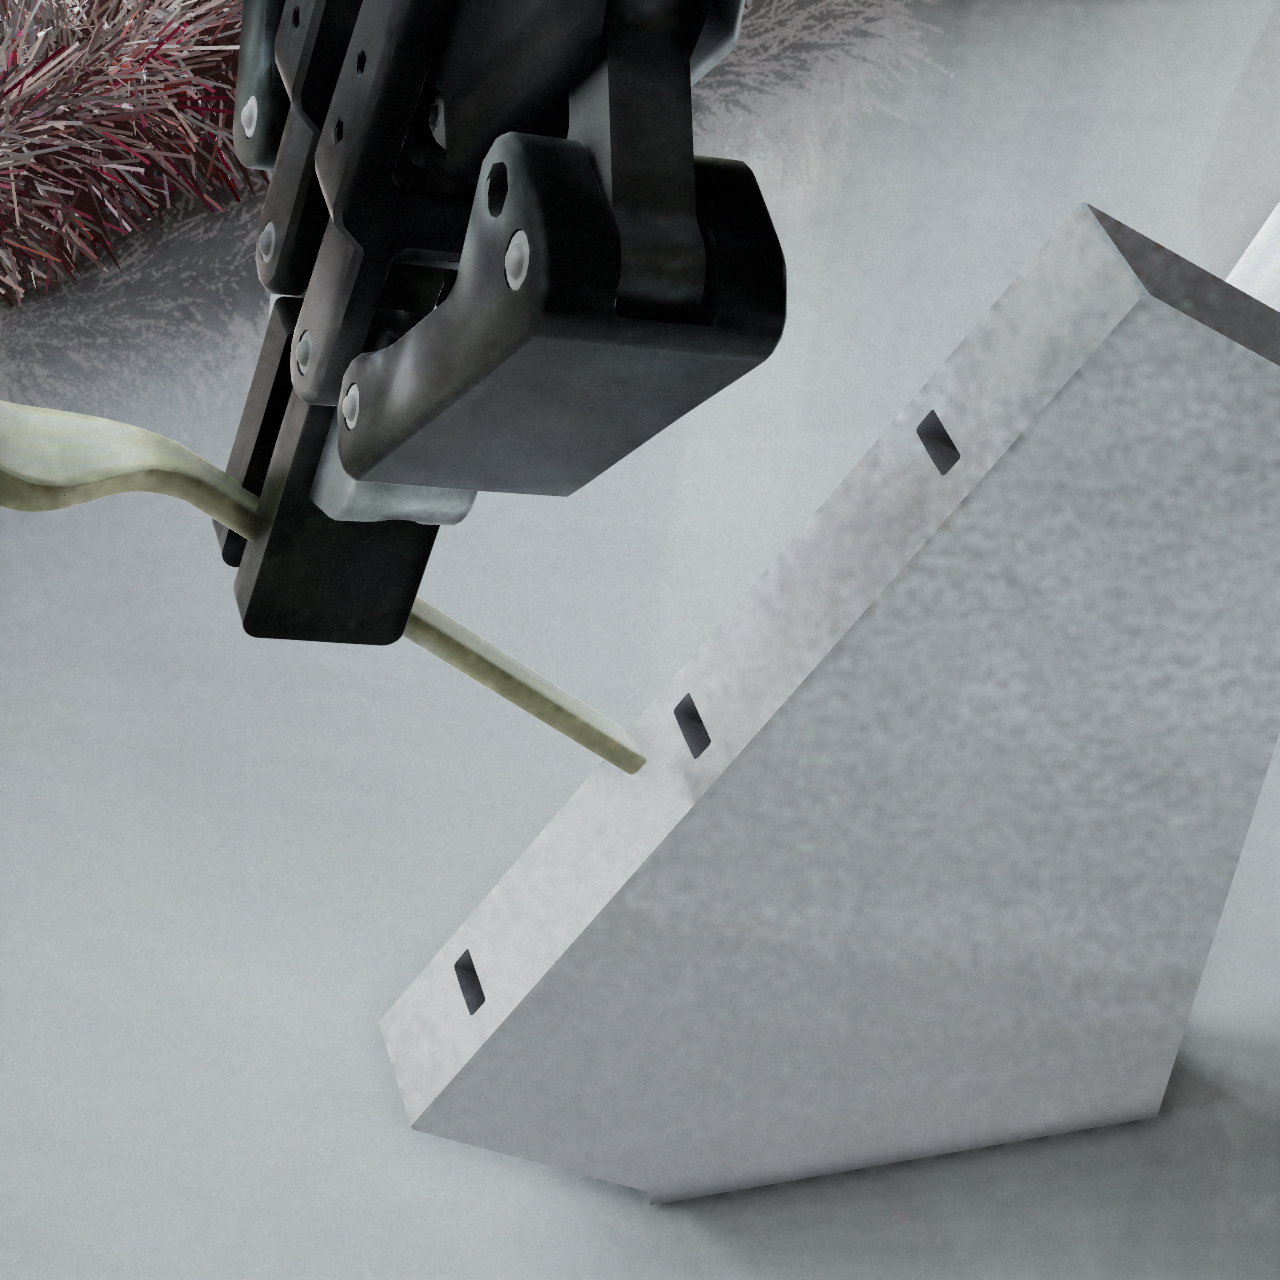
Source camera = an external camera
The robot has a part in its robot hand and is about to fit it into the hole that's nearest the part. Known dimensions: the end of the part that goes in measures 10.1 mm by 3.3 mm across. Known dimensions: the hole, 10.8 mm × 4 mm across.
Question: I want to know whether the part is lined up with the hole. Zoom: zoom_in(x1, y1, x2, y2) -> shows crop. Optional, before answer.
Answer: zoom_in(380, 530, 800, 950)
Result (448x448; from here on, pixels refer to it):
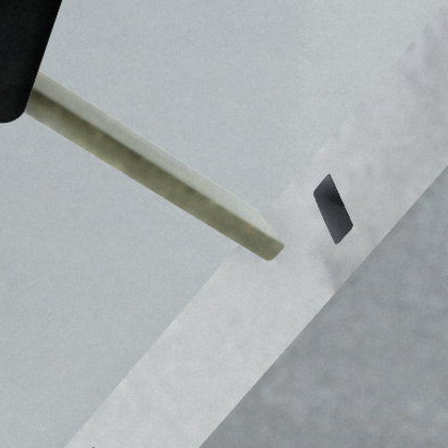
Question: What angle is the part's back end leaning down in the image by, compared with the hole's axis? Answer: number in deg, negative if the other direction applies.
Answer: -9
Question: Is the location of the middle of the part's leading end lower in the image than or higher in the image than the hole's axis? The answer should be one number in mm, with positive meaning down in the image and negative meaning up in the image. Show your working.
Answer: Leading end at (264, 237), hole at (332, 209)
Gap along the axis ≈ 9.8 mm
Pushed straight in, it lands at (320, 257)
Its miss has a component of 49.5 px down in the image
Scale that way ≈ 7.55 px/mm
Offset = 49.5 / 7.55 = 6.6 mm
So: 6.6
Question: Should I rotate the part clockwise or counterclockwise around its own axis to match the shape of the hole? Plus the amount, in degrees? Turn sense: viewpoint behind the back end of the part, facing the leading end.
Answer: clockwise, 11°
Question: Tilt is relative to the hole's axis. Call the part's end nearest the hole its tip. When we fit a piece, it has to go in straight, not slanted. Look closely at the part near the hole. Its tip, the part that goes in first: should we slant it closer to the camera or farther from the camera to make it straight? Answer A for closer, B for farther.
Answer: A
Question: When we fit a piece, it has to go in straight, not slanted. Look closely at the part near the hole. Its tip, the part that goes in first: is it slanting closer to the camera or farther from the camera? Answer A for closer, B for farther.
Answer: B
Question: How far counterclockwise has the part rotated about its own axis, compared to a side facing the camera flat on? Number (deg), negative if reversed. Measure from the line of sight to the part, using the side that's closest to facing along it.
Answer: -14
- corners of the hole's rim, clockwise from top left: (329, 172), (353, 226), (335, 247), (311, 192)
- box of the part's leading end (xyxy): [241, 208, 287, 266]
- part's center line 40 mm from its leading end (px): (56, 107)
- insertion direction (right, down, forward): [0.75, 0.30, 0.58]
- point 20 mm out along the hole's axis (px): (217, 165)
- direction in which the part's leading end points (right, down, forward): [0.64, 0.42, 0.64]
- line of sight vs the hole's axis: 53°
